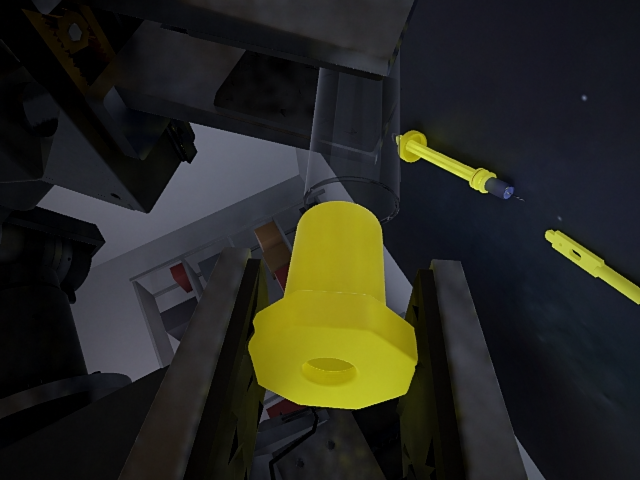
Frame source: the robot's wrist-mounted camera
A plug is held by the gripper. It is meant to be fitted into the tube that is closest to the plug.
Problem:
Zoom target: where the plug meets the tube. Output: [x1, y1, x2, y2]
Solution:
[200, 130, 550, 480]
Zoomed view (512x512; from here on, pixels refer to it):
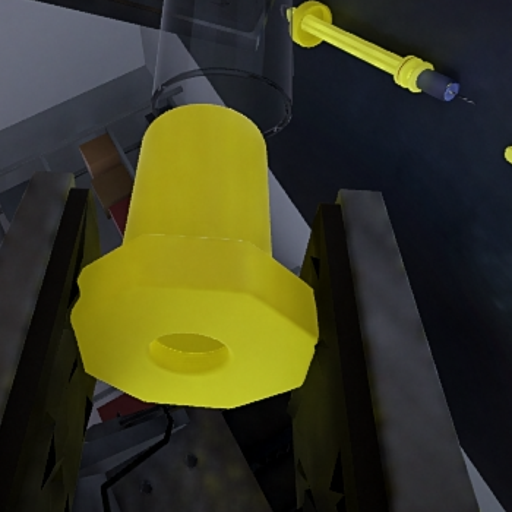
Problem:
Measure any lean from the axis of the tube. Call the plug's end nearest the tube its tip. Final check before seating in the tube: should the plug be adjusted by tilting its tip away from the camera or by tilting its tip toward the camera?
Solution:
It should be adjusted by tilting its tip 19.4° toward the camera.
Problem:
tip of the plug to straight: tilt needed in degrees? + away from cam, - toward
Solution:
-19.4°
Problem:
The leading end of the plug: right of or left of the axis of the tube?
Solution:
Left
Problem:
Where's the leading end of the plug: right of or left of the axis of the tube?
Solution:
Left
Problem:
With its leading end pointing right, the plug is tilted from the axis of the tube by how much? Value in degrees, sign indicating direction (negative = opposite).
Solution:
-0.5
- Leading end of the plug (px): x=203, y=150
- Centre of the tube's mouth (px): x=220, y=112
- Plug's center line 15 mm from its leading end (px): x=197, y=242
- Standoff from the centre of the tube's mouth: 6 mm
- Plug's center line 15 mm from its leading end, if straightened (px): x=195, y=263
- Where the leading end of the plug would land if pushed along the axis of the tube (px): x=206, y=111
